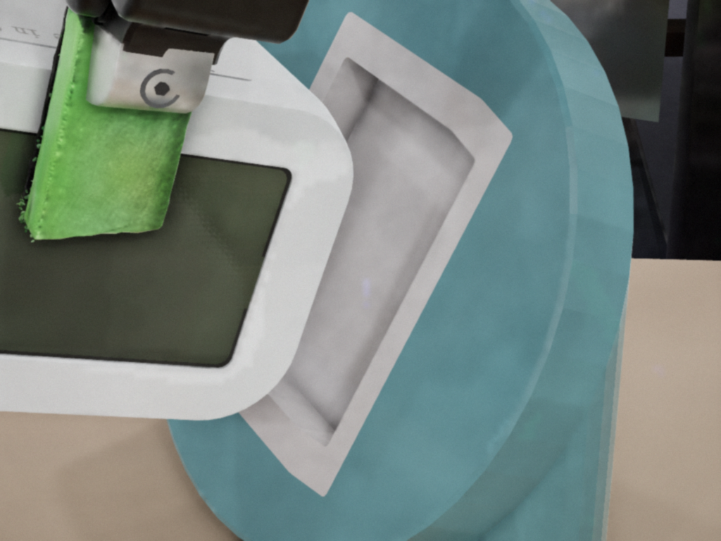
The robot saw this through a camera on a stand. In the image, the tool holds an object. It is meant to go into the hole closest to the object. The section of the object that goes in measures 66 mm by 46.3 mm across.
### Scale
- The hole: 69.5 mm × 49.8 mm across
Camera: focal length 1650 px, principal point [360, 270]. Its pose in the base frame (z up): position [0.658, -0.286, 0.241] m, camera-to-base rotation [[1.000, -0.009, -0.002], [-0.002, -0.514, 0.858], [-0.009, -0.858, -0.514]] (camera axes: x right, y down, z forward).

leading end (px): [283, 226]
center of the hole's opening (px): [335, 248]
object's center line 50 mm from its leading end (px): [47, 198]
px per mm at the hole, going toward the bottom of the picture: 4.8
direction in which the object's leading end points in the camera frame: [0.85, 0.09, 0.51]
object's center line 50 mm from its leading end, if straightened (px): [72, 172]
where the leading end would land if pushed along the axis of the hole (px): [334, 239]
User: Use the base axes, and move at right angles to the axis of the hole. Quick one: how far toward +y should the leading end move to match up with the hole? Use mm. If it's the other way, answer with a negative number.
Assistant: -1.7
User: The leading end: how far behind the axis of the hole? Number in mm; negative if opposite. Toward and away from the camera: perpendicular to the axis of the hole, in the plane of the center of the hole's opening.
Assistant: 1.0
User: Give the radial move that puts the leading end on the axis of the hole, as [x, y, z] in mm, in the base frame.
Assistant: [0.2, -1.7, -1.3]
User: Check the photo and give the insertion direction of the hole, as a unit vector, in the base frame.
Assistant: [0.73, 0.47, -0.50]
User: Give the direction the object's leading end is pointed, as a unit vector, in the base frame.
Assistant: [0.85, 0.39, -0.35]
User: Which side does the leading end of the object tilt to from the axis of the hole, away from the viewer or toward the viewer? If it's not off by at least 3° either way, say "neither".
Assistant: toward
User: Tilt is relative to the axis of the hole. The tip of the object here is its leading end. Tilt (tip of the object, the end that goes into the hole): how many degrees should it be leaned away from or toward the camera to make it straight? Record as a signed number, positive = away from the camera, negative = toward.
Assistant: 9.6°
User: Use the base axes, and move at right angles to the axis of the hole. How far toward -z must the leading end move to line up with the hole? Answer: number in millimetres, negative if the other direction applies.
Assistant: 1.3
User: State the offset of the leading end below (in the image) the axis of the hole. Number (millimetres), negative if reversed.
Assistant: -1.9
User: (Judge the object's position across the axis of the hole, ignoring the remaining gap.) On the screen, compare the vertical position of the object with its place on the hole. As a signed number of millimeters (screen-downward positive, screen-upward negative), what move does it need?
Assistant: +1.9 mm
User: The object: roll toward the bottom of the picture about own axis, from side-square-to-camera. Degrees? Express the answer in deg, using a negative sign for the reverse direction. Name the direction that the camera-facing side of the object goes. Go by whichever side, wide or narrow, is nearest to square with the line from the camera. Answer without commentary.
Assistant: 23.8
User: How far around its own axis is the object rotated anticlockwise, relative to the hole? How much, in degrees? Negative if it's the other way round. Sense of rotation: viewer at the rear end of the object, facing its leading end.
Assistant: -1.0
